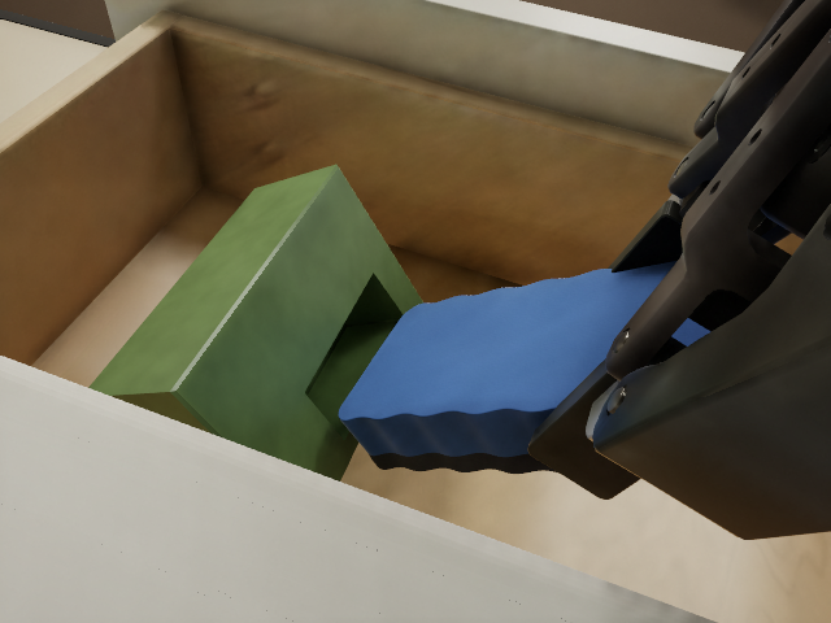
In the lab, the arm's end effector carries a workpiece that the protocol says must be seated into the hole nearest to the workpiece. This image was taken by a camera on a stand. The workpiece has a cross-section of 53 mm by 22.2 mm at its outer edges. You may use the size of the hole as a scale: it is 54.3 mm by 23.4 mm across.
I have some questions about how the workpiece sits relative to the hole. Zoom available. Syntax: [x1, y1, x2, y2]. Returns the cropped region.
[170, 113, 680, 623]
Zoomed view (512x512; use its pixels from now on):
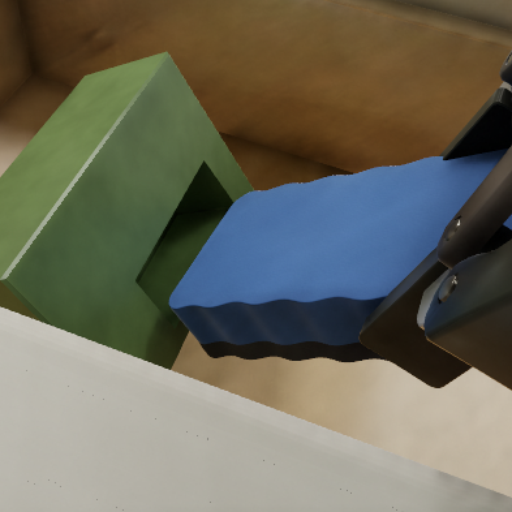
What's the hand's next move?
Swing the workpiece's back end 8° to the far side, pivoting on its leading end. Turn it 4° counterclockwise, as seen from its back end. Move the workpiece 1.07 cm toward the top of the picture and 0.07 cm to the near side. Then slide it straight in.
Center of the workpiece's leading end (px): (220, 271)
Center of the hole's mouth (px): (190, 239)
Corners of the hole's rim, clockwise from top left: (204, 158), (236, 206), (175, 329), (134, 281)
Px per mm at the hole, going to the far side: 1.9
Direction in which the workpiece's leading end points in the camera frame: [-0.74, 0.13, 0.66]
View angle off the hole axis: 51°
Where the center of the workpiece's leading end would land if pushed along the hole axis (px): (194, 272)
